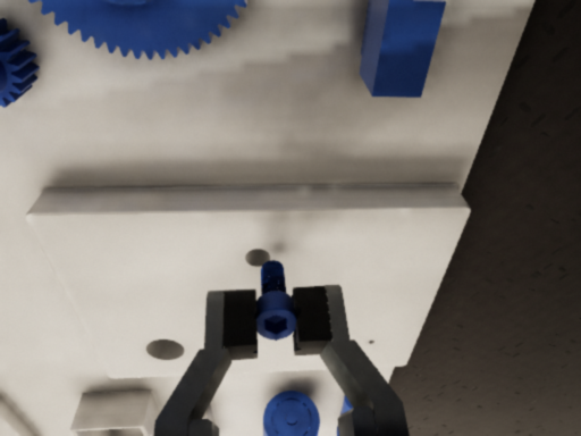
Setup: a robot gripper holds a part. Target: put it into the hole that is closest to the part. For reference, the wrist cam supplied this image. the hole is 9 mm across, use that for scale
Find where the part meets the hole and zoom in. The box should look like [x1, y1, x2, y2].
[190, 220, 350, 380]
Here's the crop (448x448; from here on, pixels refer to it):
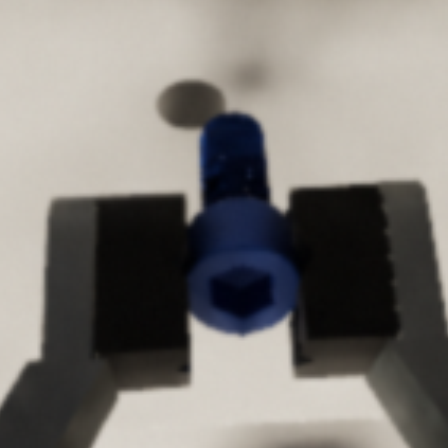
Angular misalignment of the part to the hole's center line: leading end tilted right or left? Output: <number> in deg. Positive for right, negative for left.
-1
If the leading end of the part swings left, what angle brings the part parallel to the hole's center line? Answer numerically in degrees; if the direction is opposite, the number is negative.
-1
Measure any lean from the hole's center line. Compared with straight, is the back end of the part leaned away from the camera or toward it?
Toward the camera
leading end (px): (231, 136)
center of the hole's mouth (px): (191, 105)
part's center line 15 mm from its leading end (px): (236, 210)
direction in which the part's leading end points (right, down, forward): [-0.08, -0.47, 0.88]
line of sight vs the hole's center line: 45°
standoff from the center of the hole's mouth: 5.5 mm
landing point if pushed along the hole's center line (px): (230, 105)
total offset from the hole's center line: 5.2 mm
